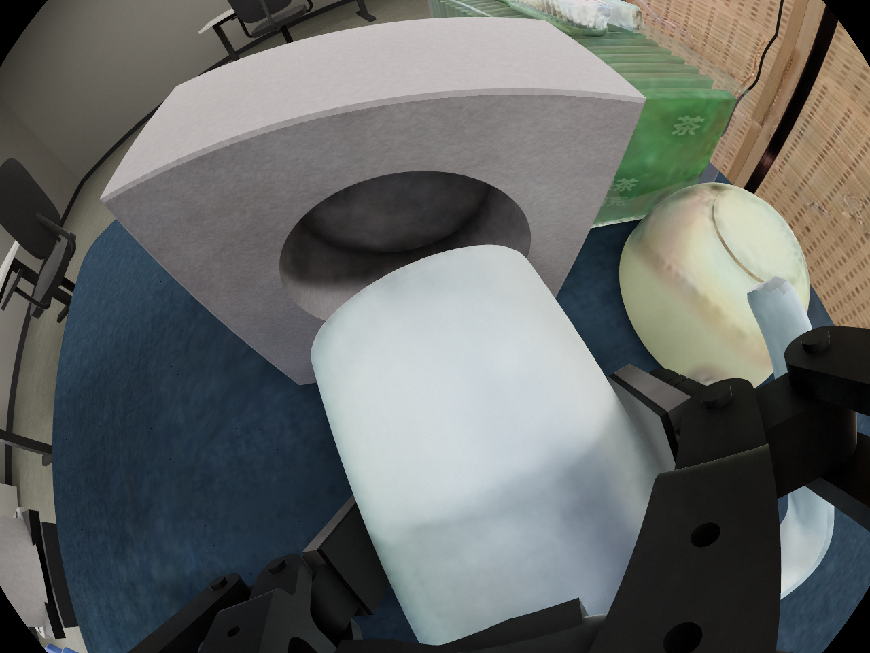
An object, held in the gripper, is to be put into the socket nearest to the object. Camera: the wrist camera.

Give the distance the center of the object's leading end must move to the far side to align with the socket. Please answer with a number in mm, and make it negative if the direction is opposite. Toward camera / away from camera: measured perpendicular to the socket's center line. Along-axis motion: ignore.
-5.1
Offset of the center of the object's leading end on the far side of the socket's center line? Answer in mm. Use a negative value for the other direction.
+5.1
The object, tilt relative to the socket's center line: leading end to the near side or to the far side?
Near side
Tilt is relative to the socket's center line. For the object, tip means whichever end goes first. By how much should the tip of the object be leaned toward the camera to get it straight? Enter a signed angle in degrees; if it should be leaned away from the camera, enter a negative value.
-9°
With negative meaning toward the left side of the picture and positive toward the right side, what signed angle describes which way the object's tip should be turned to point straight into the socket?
+14°
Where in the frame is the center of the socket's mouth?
(408, 272)
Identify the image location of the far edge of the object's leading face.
(421, 340)
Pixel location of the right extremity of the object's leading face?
(516, 268)
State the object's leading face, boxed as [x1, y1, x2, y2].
[310, 239, 517, 360]
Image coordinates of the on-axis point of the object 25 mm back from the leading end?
(459, 394)
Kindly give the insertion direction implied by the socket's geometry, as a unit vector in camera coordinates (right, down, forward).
[-0.18, -0.89, 0.43]
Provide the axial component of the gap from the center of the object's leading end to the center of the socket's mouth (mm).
9.6
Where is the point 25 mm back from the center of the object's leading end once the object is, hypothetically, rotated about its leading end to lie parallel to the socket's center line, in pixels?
(435, 399)
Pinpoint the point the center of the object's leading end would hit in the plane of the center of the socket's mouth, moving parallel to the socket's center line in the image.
(414, 281)
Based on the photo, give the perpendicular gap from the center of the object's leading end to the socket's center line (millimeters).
5.2
